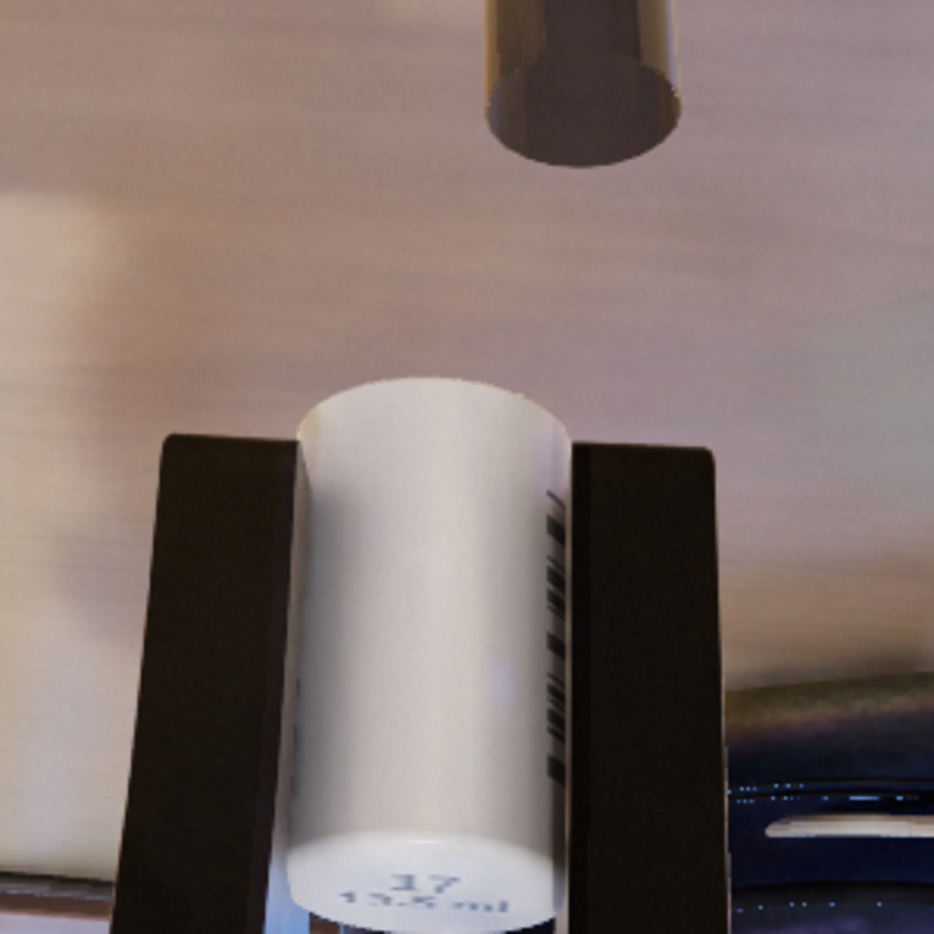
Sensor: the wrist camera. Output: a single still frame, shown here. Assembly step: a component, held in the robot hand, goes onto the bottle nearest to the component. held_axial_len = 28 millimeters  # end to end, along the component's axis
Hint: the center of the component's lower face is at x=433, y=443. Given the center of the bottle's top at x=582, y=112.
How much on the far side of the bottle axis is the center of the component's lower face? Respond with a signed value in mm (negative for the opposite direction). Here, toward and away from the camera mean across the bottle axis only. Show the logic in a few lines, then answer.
Leading end at x=433, y=443, bottle at x=582, y=112
Gap along the axis ≈ 22.4 mm
Pushed straight on, it lands at x=435, y=153
Its miss has a component of 39.6 px further from the camera
Scale that way ≈ 8.61 px/mm
Offset = 39.6 / 8.61 = 4.6 mm
So: 4.6

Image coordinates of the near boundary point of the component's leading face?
x=427, y=375

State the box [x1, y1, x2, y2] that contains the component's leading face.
[296, 375, 570, 505]

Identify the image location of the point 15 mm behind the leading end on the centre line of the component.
x=428, y=674

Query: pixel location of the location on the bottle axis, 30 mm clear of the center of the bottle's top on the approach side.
x=600, y=524

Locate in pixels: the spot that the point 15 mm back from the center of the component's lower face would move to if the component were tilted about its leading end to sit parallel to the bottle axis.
x=430, y=674
